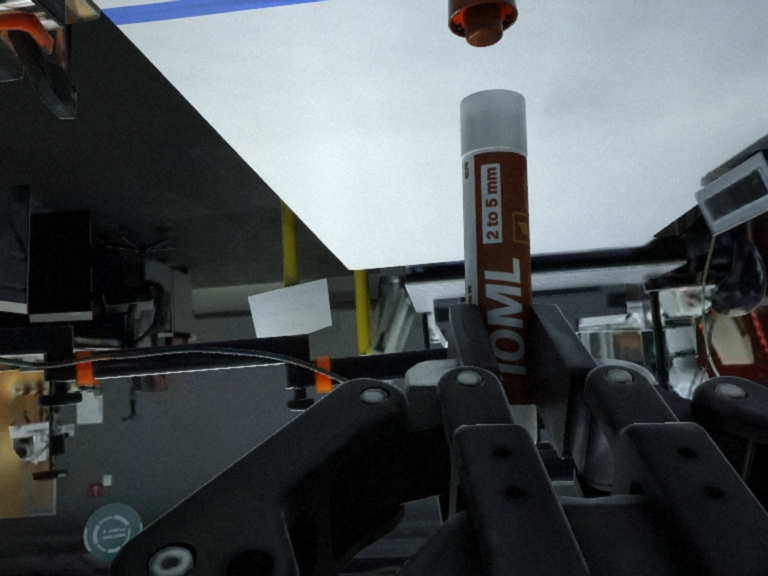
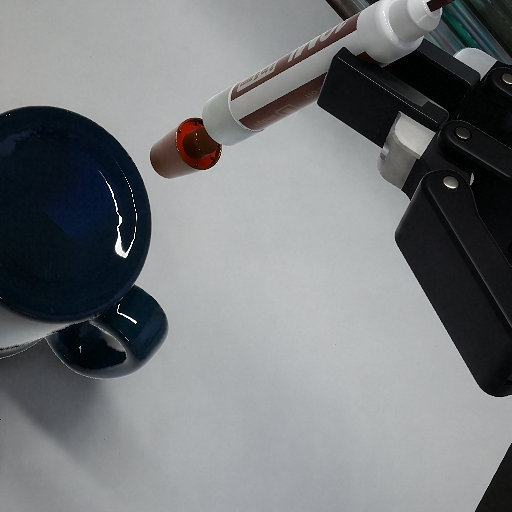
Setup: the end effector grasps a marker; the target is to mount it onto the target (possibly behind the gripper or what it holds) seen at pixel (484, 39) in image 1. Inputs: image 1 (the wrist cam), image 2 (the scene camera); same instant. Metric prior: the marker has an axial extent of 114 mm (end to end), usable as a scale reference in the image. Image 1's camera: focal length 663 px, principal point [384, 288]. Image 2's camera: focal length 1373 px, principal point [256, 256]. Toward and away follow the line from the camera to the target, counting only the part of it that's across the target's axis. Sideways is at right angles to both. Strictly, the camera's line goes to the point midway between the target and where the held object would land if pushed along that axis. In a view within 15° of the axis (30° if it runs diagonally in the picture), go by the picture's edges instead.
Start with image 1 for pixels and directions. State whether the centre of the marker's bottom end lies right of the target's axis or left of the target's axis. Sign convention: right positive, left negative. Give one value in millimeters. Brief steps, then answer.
Leading end at [492, 102], target at [484, 39]
Gap along the axis ≈ 16.7 mm
Pushed straight on, it lands at [486, 45]
Its miss has a component of 1.3 px right
Scale that way ≈ 3.71 px/mm
Offset = 1.3 / 3.71 = 0.4 mm
Final answer: 0.4
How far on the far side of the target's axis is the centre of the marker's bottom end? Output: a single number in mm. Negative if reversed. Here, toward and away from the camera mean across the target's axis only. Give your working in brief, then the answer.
Image 1: leading end at [492, 102], target at [484, 39]
Image 2: leading end at [223, 121], target at [206, 139]
Let g be the gap along the axis, d the offset away from image 1's camera, and s the offset to the right in image 1
s ≈ 0.4 mm
In image 1 it looks 16.4 mm out along the axis: 0.89 g + 0.46 d = 16.4
In image 2 it looks -3.1 mm across the axis (down is positive): -0.89 d + 0.45 s = -3.1
Solving: g = 16.5 mm, d = 3.7 mm
Final answer: 3.7
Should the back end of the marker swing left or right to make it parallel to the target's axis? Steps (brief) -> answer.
Leading end at [492, 102]
50 mm back along its center line: [497, 283]
If it were straight, that would be at [510, 282]
The difference has a component of 12.6 px left
At about 3.85 px/mm, that's 12.6 / 3.85 = 3.3 mm
Its back end leans asin(3.3 / 50) = 4° that way, so its leading end points right
Final answer: right
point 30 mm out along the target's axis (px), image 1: [495, 144]
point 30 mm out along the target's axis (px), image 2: [253, 116]
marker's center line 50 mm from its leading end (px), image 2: [314, 71]
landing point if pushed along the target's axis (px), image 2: [198, 133]
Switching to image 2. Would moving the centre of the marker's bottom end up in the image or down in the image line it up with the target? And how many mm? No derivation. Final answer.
down, 3.1 mm
